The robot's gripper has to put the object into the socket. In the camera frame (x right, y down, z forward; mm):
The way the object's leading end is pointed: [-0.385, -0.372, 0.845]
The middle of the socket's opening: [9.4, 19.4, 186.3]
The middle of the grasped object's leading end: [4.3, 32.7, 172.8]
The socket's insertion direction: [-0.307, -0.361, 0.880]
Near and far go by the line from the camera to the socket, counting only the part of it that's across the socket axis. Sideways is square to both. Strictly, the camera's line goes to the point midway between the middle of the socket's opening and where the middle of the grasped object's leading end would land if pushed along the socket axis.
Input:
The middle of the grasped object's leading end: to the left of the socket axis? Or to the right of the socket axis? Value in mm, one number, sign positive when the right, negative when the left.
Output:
-12.5
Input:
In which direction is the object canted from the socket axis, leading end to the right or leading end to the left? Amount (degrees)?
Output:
3° left
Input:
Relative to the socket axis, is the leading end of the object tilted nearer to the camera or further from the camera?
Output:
nearer
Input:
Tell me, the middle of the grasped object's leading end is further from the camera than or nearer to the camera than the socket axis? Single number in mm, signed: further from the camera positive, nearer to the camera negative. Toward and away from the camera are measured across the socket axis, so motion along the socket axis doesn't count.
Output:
1.1
